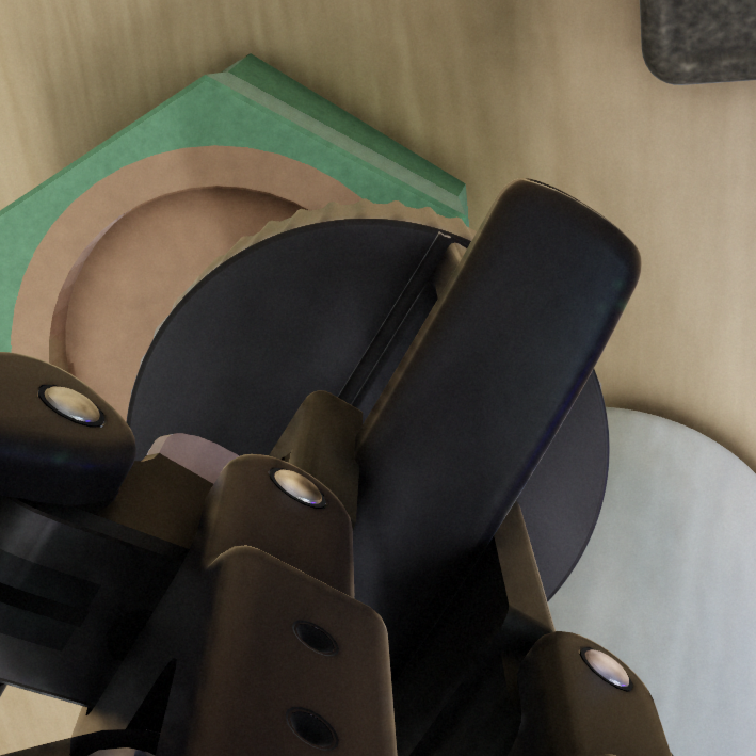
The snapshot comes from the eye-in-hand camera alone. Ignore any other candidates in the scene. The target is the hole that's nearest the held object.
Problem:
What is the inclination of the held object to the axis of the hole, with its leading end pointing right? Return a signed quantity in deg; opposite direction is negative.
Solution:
-0.5

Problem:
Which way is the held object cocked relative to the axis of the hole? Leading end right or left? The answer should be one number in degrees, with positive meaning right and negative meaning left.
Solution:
-0.5

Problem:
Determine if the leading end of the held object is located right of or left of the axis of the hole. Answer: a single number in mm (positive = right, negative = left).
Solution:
+30

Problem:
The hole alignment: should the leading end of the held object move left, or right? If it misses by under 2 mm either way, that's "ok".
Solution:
left

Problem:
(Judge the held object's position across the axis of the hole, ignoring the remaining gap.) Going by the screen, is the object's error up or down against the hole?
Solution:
The error is up on the screen.

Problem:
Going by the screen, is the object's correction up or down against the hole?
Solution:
The correction is down on the screen.
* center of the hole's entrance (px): [224, 364]
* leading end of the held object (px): [368, 417]
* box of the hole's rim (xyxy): [49, 187, 400, 528]
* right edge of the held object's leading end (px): [586, 418]
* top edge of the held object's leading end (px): [368, 198]
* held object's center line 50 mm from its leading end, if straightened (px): [358, 542]
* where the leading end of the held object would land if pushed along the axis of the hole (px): [374, 342]
